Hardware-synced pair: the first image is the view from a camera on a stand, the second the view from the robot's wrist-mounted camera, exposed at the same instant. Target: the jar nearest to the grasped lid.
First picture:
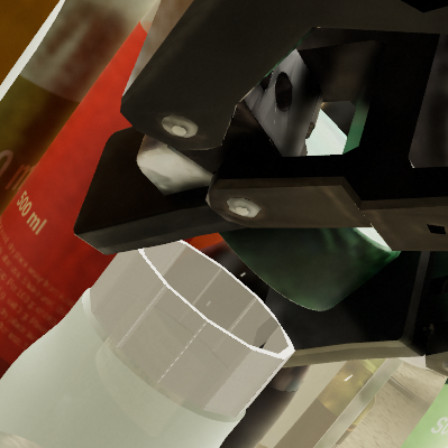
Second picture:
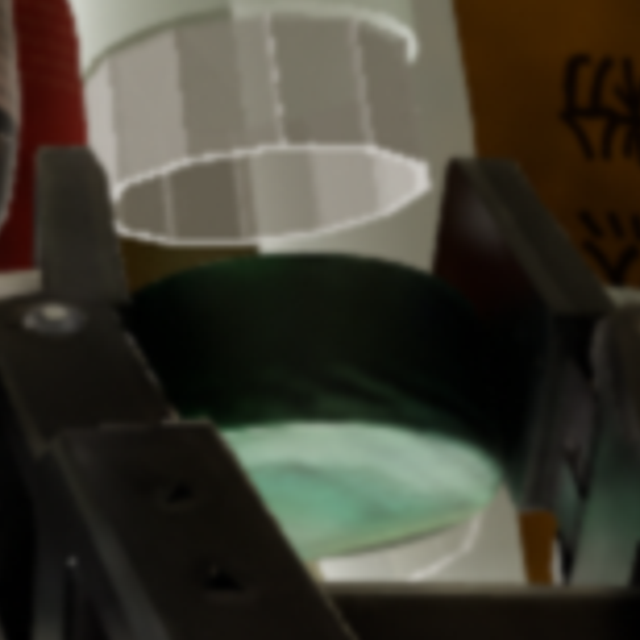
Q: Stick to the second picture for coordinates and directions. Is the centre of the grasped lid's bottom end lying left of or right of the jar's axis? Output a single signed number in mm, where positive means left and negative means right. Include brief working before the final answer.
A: Leading end at (281, 343), jar at (262, 198)
Gap along the axis ≈ 15.1 mm
Pushed straight on, it lands at (265, 206)
Its miss has a component of 2.0 px right
Scale that way ≈ 9.27 px/mm
Offset = 2.0 / 9.27 = 0.2 mm
=> -0.2
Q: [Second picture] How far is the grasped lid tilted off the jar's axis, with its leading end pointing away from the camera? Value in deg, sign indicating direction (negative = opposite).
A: 14
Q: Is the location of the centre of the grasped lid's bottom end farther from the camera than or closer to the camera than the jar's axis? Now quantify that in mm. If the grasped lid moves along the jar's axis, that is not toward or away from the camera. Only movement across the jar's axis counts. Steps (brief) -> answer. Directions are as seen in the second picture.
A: The second picture: leading end at (281, 343), jar at (262, 198)
The first picture: leading end at (257, 217), jar at (215, 291)
Let g be the gap along the axis, d the offset away from the second picture's camera, and s the offset to the right in the second picture
s ≈ 0.2 mm
In the second picture it looks 15.4 mm out along the axis: 0.96 g + 0.28 d = 15.4
In the first picture it looks -2.4 mm across the axis (right is positive): -0.71 d - 0.7 s = -2.4
Solving: g = 15.1 mm, d = 3.2 mm
=> 3.2 mm farther
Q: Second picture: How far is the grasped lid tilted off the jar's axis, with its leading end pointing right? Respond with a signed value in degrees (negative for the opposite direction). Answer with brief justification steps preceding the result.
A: Leading end at (281, 343)
10 mm back along its center line: (290, 432)
If it were straight, that would be at (293, 438)
The difference has a component of 1.9 px left
At about 9.77 px/mm, that's 1.9 / 9.77 = 0.2 mm
Its rear end leans asin(0.2 / 10) = 1° that way, so its leading end points right
=> 1
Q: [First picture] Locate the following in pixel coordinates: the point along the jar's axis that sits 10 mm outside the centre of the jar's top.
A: (249, 249)
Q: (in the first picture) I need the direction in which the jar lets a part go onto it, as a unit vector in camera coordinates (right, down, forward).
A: [-0.61, 0.76, 0.23]
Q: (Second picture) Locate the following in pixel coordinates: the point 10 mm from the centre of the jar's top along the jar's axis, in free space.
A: (273, 289)
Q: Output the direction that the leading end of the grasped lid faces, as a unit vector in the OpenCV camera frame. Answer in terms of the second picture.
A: [-0.01, -0.83, 0.56]
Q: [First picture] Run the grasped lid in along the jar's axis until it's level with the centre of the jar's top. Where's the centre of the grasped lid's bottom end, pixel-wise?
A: (207, 281)
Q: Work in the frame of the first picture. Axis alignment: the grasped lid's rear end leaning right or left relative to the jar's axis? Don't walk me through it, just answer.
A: Right
